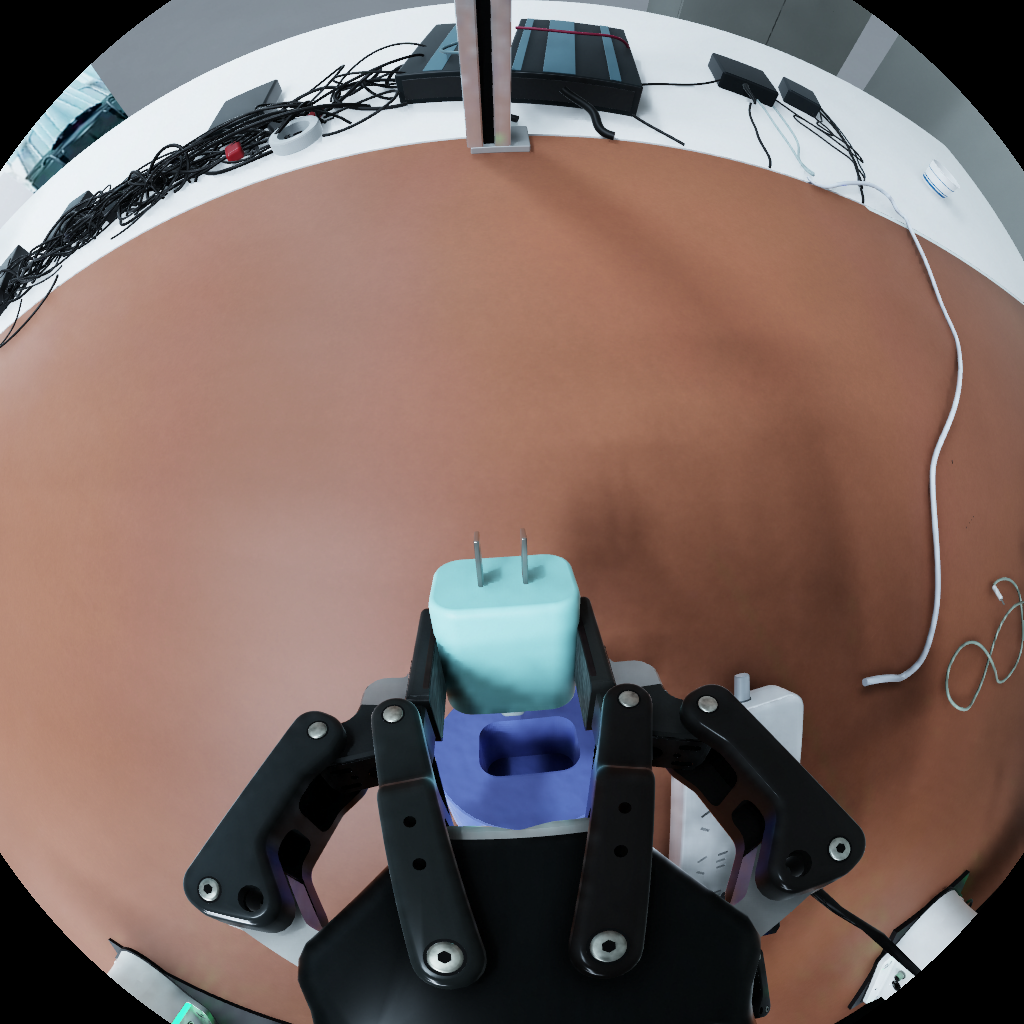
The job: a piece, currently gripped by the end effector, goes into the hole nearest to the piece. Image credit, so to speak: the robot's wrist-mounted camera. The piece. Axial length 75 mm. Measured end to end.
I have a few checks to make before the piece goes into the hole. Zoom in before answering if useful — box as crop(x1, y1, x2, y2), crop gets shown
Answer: crop(320, 510, 790, 980)
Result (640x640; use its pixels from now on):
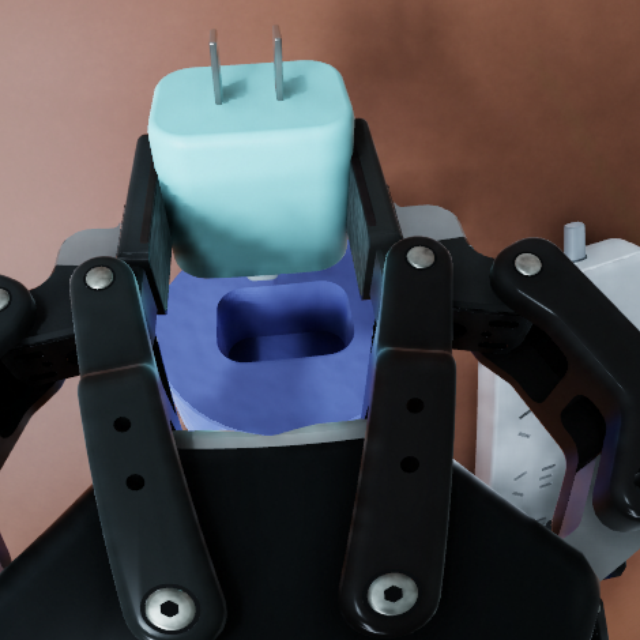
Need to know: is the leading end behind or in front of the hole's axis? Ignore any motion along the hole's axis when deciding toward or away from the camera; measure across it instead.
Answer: in front
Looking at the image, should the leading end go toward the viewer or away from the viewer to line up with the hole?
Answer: away
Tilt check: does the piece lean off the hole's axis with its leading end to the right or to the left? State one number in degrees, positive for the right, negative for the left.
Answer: -1
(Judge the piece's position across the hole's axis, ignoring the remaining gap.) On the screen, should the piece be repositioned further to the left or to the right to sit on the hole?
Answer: It should be repositioned further to the right.
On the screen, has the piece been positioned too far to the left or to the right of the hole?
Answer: It has been positioned too far to the left.
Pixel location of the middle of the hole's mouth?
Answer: (284, 320)
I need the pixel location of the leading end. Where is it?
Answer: (262, 274)
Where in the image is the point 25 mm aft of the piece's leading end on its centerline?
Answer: (257, 212)
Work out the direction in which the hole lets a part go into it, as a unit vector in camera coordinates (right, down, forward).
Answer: [0.07, 0.91, 0.42]
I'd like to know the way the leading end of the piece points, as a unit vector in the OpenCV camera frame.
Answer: [0.05, 0.91, 0.41]
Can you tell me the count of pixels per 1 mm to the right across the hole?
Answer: 3.1
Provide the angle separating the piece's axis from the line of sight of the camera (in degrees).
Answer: 39°
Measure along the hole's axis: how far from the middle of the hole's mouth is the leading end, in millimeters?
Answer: 37.6 mm
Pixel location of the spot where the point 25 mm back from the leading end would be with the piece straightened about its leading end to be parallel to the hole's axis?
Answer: (255, 212)
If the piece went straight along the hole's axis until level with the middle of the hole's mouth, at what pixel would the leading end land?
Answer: (271, 344)
